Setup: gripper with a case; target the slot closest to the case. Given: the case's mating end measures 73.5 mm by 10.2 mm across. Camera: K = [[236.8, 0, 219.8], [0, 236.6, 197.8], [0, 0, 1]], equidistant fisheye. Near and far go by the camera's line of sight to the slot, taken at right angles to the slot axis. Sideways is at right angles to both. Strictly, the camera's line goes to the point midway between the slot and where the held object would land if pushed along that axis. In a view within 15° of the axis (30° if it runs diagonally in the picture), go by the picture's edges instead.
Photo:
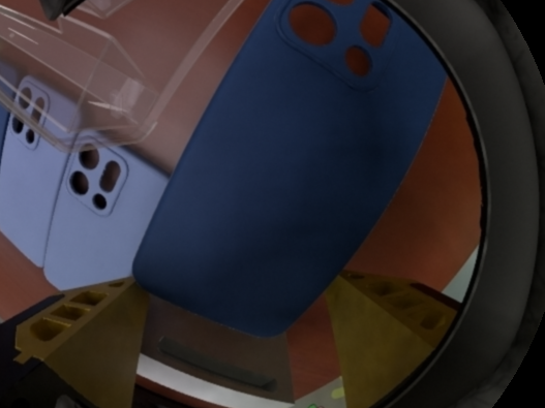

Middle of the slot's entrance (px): [223, 370]
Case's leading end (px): [204, 312]
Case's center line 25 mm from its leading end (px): [233, 273]
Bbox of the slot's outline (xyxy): [157, 336, 276, 391]
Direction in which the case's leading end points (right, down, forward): [-0.48, 0.83, 0.29]
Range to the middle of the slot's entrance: 13.5 cm
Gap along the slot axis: 29.2 mm
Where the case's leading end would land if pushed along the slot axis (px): [177, 341]
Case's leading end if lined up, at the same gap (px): [257, 345]
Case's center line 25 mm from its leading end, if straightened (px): [236, 276]
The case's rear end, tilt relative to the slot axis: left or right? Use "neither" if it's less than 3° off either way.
Left
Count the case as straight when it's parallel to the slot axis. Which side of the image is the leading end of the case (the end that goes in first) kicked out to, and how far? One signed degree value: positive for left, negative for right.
-3.6°
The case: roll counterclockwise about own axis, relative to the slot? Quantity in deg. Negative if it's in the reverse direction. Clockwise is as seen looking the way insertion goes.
2.0
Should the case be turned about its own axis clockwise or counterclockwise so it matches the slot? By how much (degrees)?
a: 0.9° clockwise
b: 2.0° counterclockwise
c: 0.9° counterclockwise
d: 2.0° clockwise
d
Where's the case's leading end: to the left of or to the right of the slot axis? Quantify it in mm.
Left, 27.4 mm
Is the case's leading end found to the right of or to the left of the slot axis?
Left
